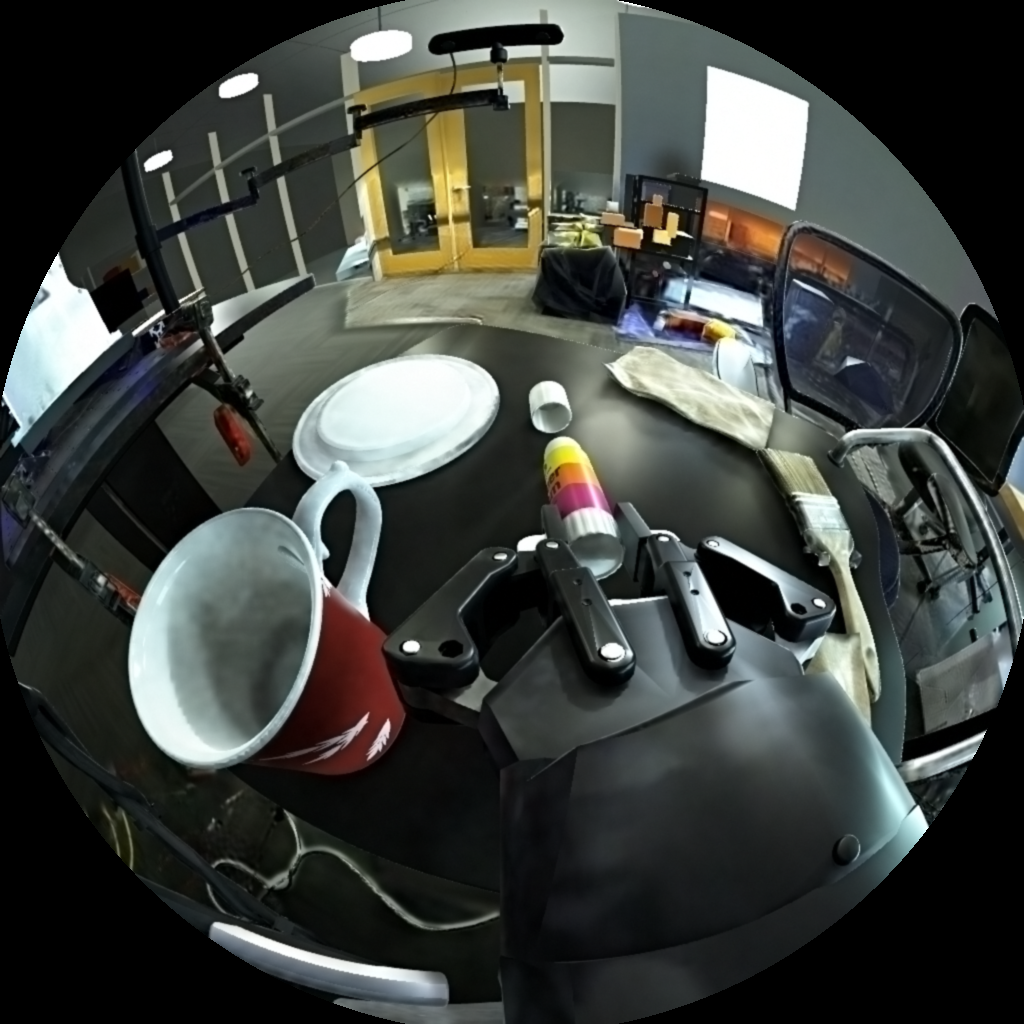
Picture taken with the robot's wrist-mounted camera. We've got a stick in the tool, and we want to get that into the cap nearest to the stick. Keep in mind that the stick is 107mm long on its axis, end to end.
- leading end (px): (562, 452)
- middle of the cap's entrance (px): (551, 417)
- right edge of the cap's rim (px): (570, 414)
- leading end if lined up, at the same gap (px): (558, 449)
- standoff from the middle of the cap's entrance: 36.3 mm
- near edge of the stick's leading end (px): (558, 436)
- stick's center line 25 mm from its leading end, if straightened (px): (567, 478)
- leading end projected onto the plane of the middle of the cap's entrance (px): (555, 420)
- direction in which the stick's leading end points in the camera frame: [-0.02, -0.57, 0.82]
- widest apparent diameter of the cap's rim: 37 px
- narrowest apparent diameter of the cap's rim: 29 px
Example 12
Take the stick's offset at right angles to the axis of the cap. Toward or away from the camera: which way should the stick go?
Toward the camera
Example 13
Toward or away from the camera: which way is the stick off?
Away from the camera
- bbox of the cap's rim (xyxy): [533, 402, 570, 431]
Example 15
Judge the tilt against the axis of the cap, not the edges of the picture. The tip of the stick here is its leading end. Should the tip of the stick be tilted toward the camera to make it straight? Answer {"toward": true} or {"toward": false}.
{"toward": true}
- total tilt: 17°
